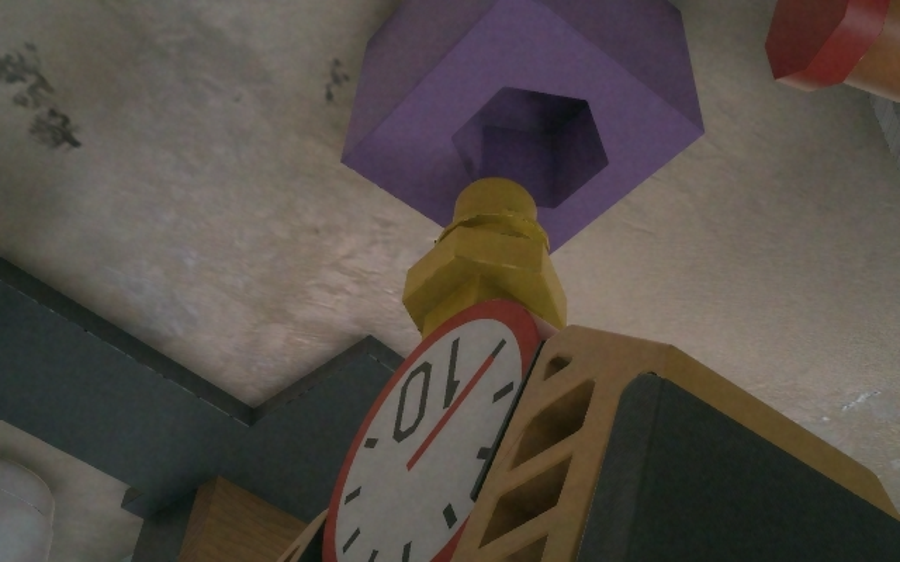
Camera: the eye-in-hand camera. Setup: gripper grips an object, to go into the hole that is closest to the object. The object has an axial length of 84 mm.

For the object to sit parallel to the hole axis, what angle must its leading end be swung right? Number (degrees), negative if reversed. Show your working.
Leading end at (496, 204)
50 mm back along its center line: (472, 417)
If it were straight, that would be at (487, 423)
The difference has a component of 14.1 px left
At about 6.72 px/mm, that's 14.1 / 6.72 = 2.1 mm
Its rear end leans asin(2.1 / 50) = 2° that way, so its leading end points right
Answer: -2
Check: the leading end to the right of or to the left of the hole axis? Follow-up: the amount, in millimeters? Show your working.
Leading end at (496, 204), hole at (530, 150)
Gap along the axis ≈ 7.9 mm
Pushed straight in, it lands at (497, 177)
Its miss has a component of 32.1 px left
Scale that way ≈ 5.33 px/mm
Offset = 32.1 / 5.33 = 6.0 mm
Answer: Left, 6.0 mm
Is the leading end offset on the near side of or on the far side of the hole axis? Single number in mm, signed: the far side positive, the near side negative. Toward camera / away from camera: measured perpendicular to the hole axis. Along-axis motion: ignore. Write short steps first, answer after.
Leading end at (496, 204), hole at (530, 150)
Gap along the axis ≈ 7.9 mm
Pushed straight in, it lands at (497, 177)
Its miss has a component of 27.3 px to the far side
Scale that way ≈ 4.2 px/mm
Offset = 27.3 / 4.2 = 6.5 mm
Answer: 6.5
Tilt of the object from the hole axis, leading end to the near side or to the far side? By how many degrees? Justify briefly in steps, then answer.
Leading end at (496, 204)
50 mm back along its center line: (472, 417)
If it were straight, that would be at (487, 423)
The difference has a component of 5.2 px to the near side
At about 4.07 px/mm, that's 5.2 / 4.07 = 1.3 mm
Its rear end leans asin(1.3 / 50) = 1° that way, so its leading end points to the far side
Answer: Far side, 1°
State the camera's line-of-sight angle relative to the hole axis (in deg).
38°
